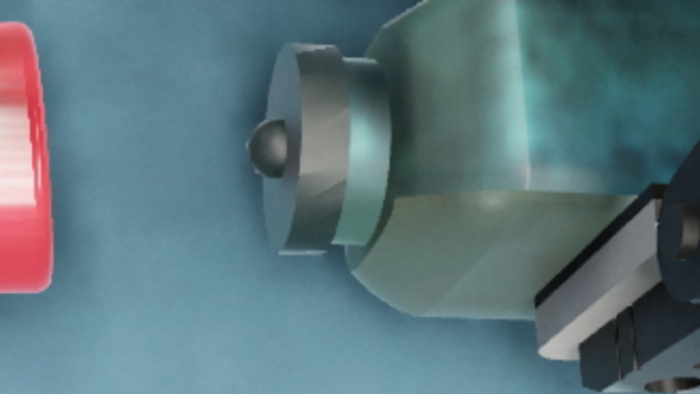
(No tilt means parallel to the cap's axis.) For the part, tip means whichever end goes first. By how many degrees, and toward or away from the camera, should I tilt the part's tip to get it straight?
4 degrees, toward the camera.
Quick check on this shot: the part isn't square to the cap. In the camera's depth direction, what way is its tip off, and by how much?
Away from the camera, 4°
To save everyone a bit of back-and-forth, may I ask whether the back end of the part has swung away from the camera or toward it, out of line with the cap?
Toward
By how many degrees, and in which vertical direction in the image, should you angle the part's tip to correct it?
6° down
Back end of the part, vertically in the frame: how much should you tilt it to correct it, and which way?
6°, up
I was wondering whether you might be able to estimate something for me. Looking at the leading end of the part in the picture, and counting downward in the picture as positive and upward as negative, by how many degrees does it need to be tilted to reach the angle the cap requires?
+6°
